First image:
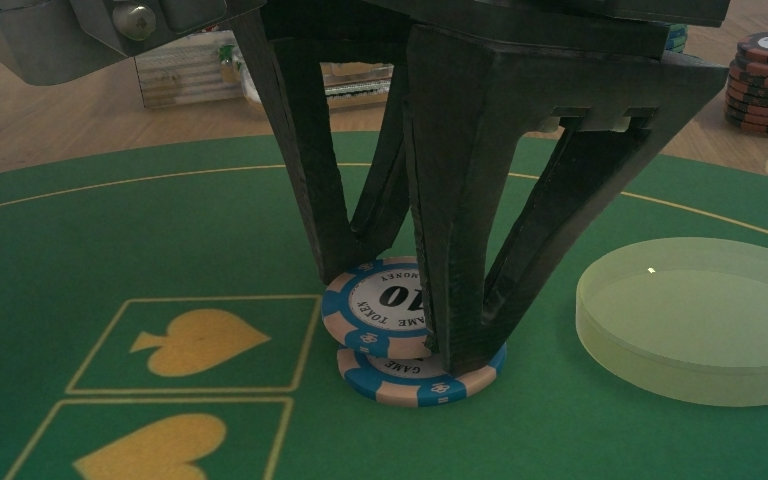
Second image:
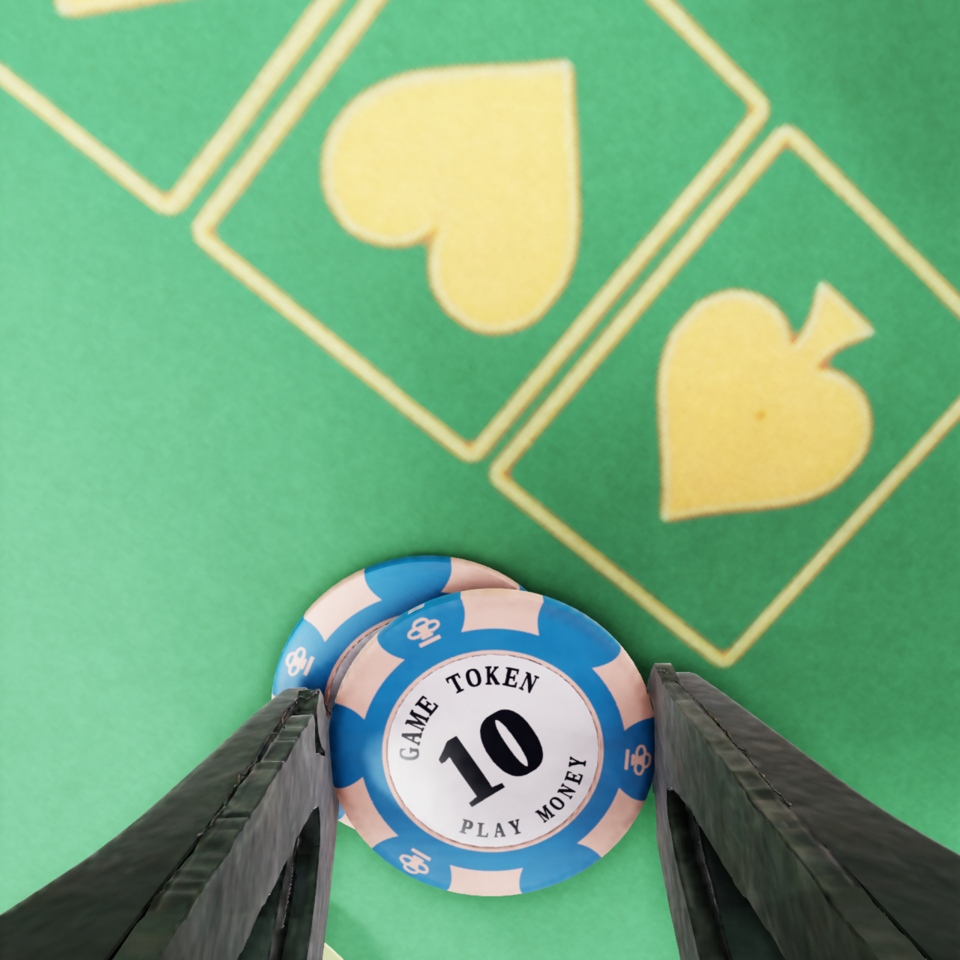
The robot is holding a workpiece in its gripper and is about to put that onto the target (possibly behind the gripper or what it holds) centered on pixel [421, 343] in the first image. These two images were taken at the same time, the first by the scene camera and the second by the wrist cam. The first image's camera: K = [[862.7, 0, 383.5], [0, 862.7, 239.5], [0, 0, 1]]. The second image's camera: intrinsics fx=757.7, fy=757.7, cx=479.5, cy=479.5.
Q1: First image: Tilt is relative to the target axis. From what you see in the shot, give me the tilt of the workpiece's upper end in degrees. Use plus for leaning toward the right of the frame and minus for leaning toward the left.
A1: 2°

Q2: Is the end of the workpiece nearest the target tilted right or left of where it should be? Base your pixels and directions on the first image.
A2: left

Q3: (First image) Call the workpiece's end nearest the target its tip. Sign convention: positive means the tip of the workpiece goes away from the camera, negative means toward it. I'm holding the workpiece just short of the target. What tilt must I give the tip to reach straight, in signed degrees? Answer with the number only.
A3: -3

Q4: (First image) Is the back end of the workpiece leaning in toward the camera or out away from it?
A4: toward

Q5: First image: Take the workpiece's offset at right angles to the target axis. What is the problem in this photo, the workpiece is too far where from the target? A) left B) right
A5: A

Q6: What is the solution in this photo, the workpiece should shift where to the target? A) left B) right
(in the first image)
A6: B

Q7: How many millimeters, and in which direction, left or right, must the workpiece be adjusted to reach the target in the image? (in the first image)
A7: 3.4 mm, right

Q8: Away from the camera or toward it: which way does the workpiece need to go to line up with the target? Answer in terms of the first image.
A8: toward

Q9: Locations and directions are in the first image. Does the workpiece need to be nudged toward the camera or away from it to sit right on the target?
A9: Toward it

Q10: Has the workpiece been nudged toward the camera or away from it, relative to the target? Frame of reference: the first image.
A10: Away from it
